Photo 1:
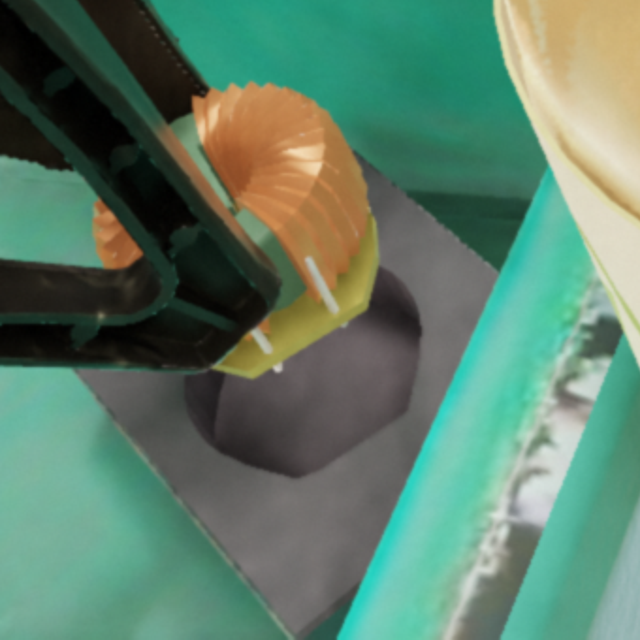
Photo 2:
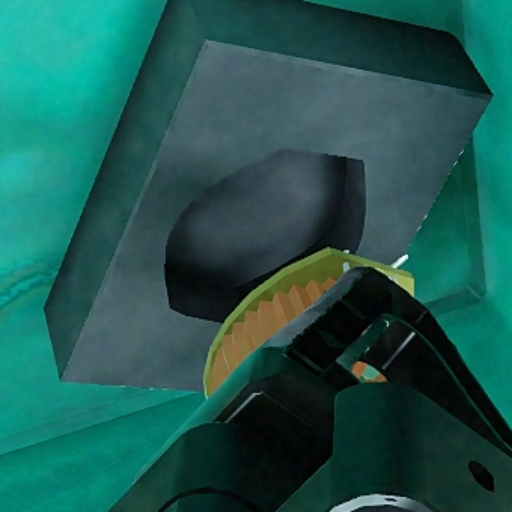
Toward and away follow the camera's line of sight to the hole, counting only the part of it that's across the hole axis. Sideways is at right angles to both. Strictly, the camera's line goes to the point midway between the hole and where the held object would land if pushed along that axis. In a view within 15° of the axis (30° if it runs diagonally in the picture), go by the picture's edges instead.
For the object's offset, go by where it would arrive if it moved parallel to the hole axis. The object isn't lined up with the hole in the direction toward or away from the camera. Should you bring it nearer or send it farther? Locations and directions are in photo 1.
Farther

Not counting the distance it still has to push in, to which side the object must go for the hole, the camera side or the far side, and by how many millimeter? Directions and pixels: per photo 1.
To the far side, 1 mm.

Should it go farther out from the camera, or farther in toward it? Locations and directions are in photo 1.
Farther out from the camera, 1 mm.

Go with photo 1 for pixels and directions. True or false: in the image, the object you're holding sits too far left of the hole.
False
